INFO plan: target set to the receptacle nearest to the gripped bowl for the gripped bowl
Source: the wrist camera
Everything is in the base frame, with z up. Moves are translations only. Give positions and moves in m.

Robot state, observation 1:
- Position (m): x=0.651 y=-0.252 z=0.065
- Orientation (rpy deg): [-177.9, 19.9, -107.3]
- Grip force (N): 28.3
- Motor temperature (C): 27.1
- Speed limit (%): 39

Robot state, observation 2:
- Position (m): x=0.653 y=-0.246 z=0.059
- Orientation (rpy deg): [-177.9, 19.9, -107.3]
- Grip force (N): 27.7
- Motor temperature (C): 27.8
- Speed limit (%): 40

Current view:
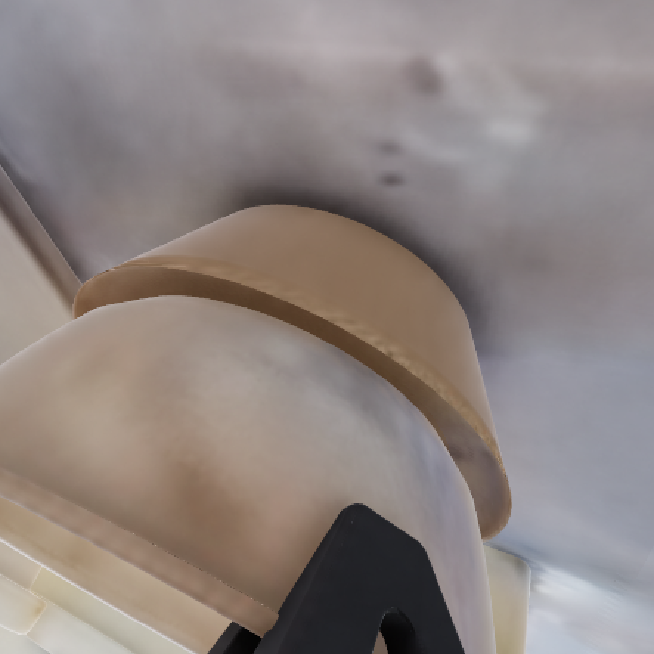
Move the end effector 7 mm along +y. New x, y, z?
x=0.653 y=-0.239 z=0.059
